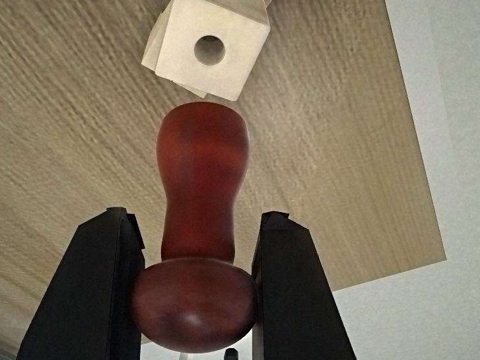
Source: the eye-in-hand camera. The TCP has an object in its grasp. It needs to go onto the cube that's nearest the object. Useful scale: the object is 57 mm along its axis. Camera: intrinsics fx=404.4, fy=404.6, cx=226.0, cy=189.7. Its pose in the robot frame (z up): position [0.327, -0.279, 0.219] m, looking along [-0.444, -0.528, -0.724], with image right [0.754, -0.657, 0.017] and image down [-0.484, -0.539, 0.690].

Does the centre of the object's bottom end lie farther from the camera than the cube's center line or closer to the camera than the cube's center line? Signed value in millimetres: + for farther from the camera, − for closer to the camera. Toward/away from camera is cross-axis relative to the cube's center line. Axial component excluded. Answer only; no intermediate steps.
8

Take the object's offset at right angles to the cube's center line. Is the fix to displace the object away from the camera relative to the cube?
No

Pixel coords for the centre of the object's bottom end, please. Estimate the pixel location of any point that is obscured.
(204, 130)

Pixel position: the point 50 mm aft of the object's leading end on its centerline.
(194, 315)

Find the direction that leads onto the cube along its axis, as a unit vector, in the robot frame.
[0.00, 0.00, -1.00]

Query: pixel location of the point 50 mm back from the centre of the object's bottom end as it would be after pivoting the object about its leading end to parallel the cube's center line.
(198, 288)

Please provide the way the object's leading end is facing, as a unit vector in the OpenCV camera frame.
[0.01, -0.86, 0.51]

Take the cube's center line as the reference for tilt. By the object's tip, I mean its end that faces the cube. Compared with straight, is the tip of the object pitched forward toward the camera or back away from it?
The tip is pitched forward toward the camera.

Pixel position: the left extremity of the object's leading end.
(160, 128)

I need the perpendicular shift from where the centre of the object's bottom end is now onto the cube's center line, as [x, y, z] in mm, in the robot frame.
[6.0, 5.1, 0.0]

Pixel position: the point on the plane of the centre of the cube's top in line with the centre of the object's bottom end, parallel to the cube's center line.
(206, 74)

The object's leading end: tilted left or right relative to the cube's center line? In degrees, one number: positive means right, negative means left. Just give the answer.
1

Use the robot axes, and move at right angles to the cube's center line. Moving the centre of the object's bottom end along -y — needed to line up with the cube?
No

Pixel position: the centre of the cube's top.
(209, 52)

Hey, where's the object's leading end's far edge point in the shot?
(203, 155)
